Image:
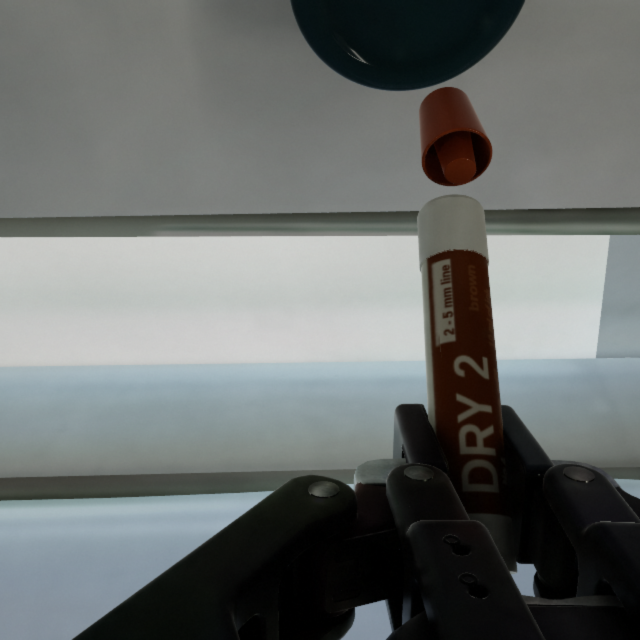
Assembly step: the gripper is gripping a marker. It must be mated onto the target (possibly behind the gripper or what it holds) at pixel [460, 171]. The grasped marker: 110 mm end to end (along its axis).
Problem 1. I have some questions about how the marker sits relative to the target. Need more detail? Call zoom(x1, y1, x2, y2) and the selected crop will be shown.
zoom(370, 140, 550, 320)
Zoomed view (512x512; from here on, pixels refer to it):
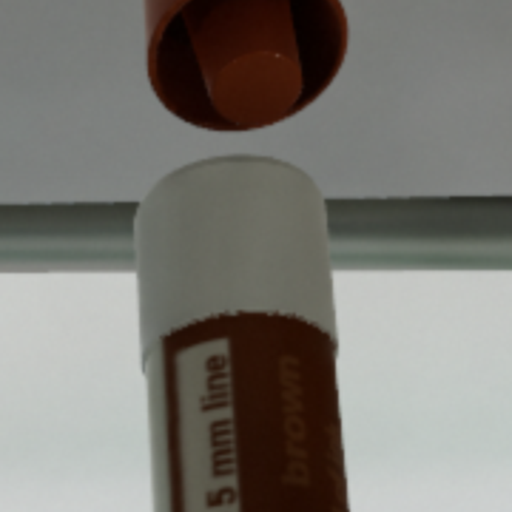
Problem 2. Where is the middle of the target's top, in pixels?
(257, 90)
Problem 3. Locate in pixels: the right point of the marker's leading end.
(324, 190)
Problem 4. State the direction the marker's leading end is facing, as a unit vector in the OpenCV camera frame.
[0.02, -0.91, 0.42]
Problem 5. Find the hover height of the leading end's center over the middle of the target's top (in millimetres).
5 mm
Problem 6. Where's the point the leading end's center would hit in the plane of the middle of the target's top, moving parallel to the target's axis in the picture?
(220, 173)
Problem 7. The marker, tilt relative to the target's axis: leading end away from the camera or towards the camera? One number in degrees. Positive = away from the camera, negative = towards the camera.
-13
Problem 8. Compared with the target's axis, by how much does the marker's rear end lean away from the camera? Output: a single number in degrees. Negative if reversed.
13
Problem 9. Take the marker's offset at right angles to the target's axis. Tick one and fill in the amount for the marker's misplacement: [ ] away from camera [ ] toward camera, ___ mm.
Away from camera, 9 mm
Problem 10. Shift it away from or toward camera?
Toward
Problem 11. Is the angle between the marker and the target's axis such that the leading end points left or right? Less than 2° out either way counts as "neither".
right
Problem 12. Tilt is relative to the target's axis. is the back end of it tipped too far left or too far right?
left
